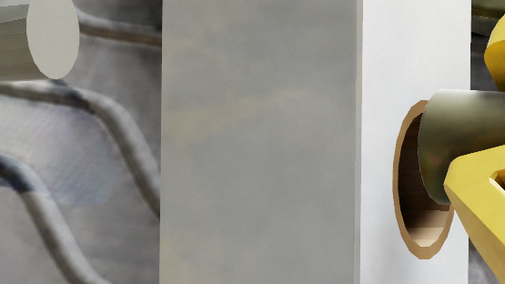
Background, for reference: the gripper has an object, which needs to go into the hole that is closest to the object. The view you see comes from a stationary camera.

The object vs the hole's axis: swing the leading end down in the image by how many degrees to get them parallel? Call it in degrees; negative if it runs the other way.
+1

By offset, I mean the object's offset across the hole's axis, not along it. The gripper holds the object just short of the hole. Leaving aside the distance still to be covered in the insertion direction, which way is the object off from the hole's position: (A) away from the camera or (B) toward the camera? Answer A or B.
B

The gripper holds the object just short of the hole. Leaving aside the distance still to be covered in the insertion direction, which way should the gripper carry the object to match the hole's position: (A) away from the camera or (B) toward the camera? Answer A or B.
A
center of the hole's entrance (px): [425, 179]
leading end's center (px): [440, 146]
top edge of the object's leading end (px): [441, 88]
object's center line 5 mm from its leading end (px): [478, 147]
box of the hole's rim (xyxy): [397, 112, 452, 246]
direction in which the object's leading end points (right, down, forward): [-0.91, -0.02, 0.42]
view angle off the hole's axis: 66°

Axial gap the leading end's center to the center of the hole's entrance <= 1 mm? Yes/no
no
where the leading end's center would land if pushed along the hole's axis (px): [408, 146]
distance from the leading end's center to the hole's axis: 6 mm
